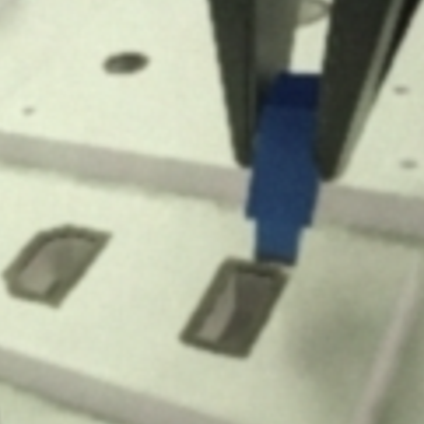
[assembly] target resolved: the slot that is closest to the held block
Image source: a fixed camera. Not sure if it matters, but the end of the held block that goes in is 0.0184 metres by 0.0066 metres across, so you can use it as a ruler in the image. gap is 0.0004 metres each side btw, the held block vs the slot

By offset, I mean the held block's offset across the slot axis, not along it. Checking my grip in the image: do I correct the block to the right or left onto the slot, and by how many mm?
Left, 7.4 mm
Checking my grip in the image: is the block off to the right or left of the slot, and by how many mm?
Right, 7.4 mm
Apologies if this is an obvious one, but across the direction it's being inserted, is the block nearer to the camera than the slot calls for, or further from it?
further
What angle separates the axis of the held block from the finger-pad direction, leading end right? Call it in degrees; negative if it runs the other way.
-0.5
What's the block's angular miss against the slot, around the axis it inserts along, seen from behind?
8.7 degrees counterclockwise
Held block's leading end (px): (283, 227)
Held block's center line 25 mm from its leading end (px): (299, 94)
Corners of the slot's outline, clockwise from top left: (235, 266), (275, 275), (236, 347), (194, 335)
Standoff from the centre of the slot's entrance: 14.0 mm
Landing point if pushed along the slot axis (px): (280, 290)
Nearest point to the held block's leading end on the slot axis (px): (236, 242)
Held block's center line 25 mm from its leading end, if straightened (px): (291, 91)
